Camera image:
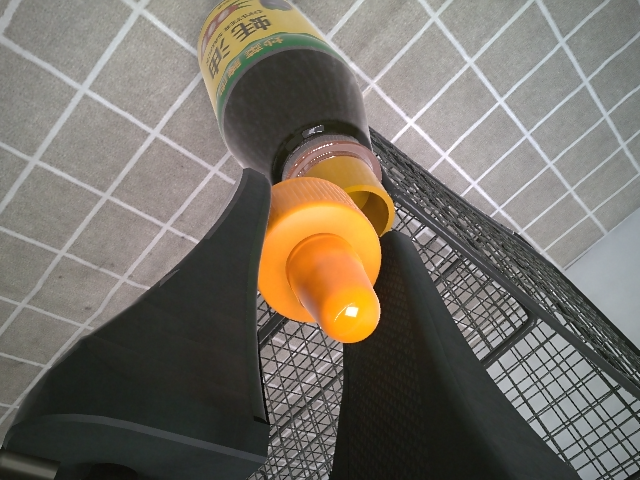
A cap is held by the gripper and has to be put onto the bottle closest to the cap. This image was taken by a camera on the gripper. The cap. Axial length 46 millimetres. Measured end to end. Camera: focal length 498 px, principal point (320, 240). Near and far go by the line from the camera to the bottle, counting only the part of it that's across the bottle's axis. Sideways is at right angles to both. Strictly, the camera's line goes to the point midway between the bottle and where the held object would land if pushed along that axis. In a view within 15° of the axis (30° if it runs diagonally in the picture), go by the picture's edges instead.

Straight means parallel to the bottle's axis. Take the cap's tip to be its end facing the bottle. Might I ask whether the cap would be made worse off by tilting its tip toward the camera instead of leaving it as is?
No
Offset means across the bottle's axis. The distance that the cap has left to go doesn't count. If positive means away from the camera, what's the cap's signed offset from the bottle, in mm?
-9.0 mm
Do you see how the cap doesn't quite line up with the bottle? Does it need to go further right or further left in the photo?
It needs to go further right.
